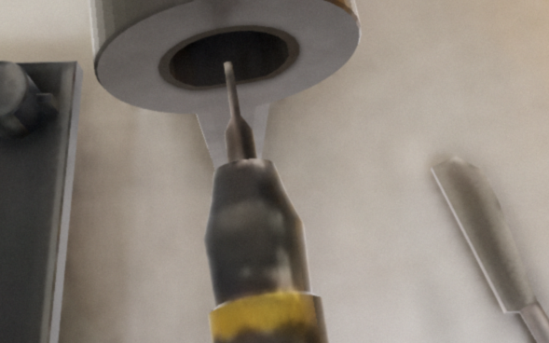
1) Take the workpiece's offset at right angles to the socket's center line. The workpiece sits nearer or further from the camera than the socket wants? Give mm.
Nearer, 2 mm.
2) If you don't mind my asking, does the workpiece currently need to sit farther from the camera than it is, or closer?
farther
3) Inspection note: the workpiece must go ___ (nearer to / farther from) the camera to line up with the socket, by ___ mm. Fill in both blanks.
Farther from, 2 mm
